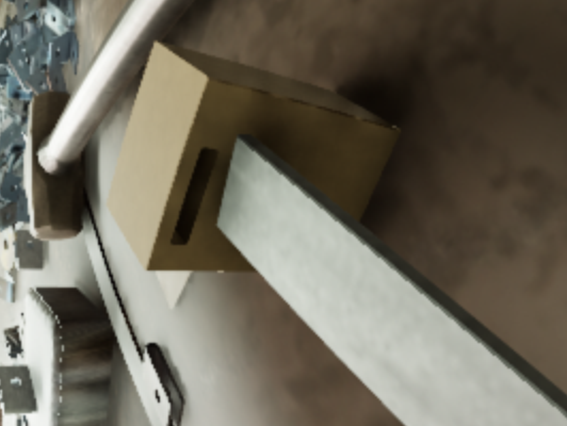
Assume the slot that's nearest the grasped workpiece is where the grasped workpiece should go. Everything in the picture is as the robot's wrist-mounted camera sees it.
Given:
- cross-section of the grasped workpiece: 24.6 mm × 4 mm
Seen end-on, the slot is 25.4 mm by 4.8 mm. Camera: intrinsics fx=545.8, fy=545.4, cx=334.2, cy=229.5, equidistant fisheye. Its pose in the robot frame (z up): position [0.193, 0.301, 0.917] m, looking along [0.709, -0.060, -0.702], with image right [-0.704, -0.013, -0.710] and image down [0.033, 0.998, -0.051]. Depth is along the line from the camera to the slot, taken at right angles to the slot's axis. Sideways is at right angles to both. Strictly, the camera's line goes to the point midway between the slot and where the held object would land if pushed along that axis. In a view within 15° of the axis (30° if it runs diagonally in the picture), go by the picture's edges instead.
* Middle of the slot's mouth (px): [193, 198]
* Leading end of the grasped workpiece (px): [232, 180]
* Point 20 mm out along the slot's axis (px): [233, 243]
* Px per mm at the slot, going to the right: 4.3
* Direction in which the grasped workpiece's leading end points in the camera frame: [-0.61, -0.53, 0.58]
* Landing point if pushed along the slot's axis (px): [230, 178]

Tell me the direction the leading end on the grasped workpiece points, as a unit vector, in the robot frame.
[0.83, -0.56, 0.05]

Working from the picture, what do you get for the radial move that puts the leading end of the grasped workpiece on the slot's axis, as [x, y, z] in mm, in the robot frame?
[3.2, 5.1, 7.9]

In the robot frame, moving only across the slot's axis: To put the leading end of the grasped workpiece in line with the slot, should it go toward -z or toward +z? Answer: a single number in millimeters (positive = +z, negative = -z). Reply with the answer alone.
8

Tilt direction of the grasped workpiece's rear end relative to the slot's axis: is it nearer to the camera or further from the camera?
Further

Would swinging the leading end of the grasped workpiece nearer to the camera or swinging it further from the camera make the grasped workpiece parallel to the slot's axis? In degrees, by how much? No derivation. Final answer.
Further, 3.7°

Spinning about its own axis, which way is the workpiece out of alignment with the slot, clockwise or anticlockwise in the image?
It's out anticlockwise.

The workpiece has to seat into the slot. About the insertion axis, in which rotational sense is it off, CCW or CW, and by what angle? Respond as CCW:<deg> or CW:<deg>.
CCW:9.5
